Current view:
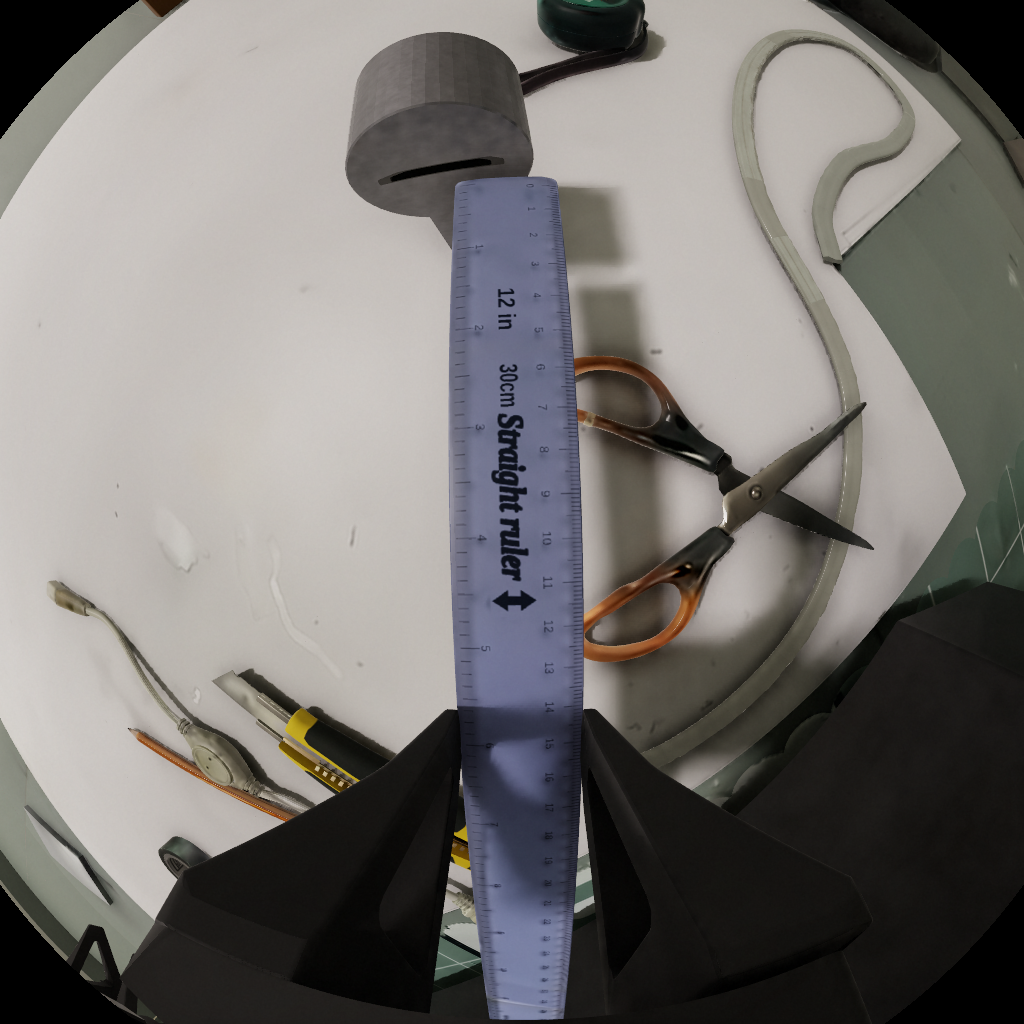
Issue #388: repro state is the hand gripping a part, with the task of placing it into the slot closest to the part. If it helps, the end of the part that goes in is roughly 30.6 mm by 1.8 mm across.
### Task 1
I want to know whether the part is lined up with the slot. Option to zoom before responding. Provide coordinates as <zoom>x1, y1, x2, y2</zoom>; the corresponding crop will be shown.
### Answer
<zoom>290, 10, 720, 440</zoom>
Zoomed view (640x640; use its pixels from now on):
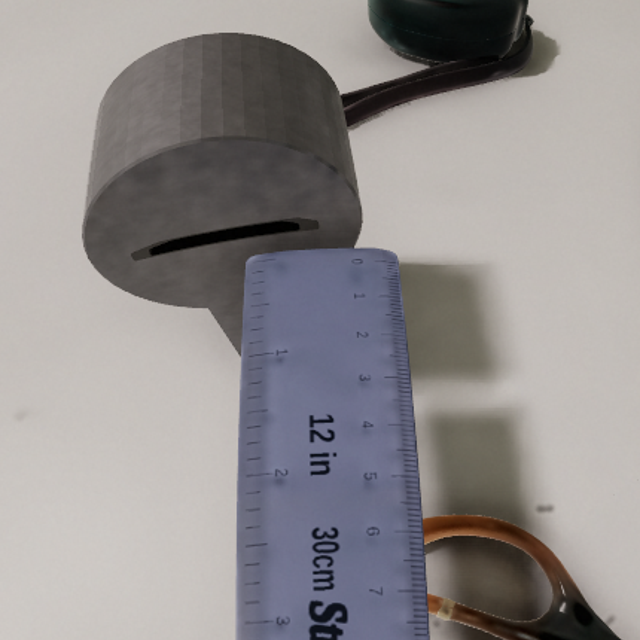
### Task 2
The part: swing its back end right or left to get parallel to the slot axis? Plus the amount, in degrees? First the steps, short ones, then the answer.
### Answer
Leading end at (321, 250)
50 mm back along its center line: (327, 450)
If it were straight, that would be at (345, 463)
The difference has a component of 20.0 px left
At about 5.75 px/mm, that's 20.0 / 5.75 = 3.5 mm
Its back end leans asin(3.5 / 50) = 4° that way, so its leading end points right
Answer: Right, 4°
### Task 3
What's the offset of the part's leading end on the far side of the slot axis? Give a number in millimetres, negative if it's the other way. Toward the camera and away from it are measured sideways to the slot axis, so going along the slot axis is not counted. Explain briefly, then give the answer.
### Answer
Leading end at (321, 250), slot at (222, 235)
Gap along the axis ≈ 9.6 mm
Pushed straight in, it lands at (317, 219)
Its miss has a component of 8.5 px to the near side
Scale that way ≈ 2.87 px/mm
Offset = 8.5 / 2.87 = 3.0 mm
Answer: -3.0
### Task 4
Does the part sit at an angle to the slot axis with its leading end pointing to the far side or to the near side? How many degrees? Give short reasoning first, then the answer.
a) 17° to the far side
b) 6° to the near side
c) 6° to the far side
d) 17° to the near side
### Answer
Leading end at (321, 250)
50 mm back along its center line: (327, 450)
If it were straight, that would be at (345, 463)
The difference has a component of 11.6 px to the near side
At about 2.07 px/mm, that's 11.6 / 2.07 = 5.6 mm
Its back end leans asin(5.6 / 50) = 6° that way, so its leading end points to the far side
Answer: c
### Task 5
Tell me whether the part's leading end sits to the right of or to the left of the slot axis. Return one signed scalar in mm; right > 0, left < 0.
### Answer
20.0
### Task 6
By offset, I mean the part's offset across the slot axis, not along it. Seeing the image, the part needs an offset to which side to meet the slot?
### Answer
The left
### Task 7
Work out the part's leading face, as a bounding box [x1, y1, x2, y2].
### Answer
[250, 246, 393, 258]
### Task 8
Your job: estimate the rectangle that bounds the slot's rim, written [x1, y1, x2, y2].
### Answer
[150, 221, 299, 254]
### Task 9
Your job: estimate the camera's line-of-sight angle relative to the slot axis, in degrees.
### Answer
48°
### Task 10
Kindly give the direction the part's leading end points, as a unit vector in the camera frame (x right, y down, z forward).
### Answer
[-0.03, -1.00, 0.04]
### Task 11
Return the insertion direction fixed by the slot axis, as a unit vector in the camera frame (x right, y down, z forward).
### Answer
[-0.09, -0.99, -0.07]
